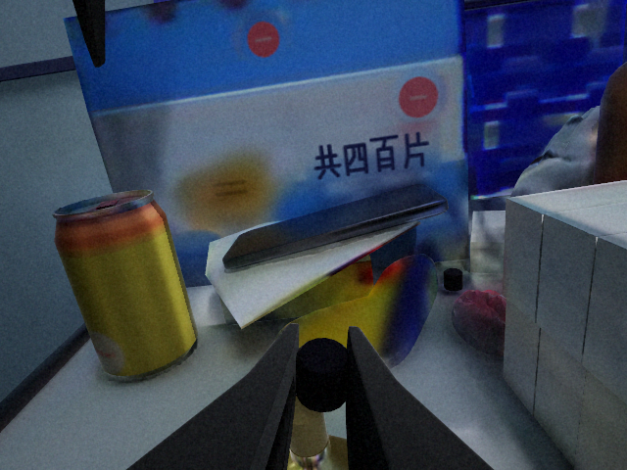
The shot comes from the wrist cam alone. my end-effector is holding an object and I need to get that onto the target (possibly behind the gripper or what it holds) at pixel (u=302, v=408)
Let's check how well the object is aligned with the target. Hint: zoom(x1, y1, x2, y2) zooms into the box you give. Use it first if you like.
zoom(260, 320, 380, 440)
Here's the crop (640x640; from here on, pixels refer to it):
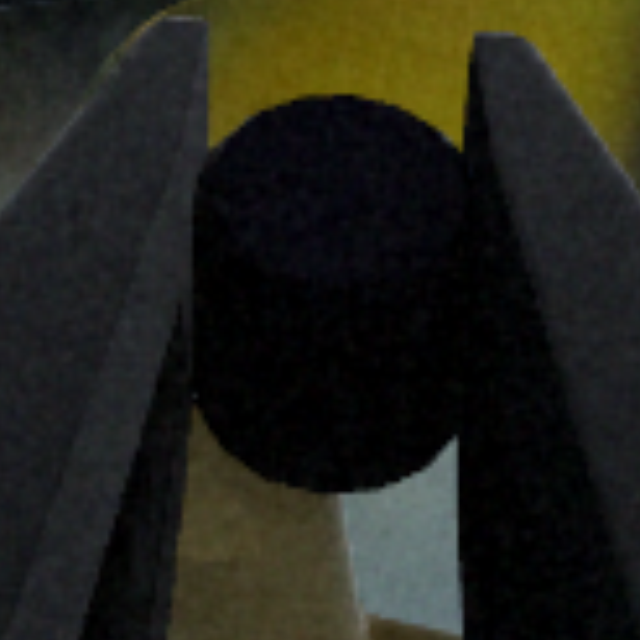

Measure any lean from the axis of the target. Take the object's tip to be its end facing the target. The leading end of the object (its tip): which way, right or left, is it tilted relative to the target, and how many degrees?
Left, 8°

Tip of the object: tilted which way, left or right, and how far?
8° to the left

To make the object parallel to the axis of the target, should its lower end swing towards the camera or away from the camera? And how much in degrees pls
Towards, 9 deg

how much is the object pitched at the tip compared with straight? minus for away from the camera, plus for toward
-9°

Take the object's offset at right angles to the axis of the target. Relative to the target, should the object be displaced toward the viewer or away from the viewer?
Toward the viewer

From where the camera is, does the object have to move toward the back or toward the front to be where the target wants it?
front

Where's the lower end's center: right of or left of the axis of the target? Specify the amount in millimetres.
Right, 6.2 mm

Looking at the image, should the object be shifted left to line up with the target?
Yes
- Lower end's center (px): (331, 380)
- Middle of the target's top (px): (228, 473)
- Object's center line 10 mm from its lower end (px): (337, 241)
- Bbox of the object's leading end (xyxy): [191, 273, 472, 501]
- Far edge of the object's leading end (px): (312, 272)
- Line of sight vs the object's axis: 41 deg
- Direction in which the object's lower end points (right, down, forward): [-0.02, 0.89, 0.45]
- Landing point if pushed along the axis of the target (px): (337, 419)
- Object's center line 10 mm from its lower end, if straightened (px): (305, 225)
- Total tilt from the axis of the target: 12 deg
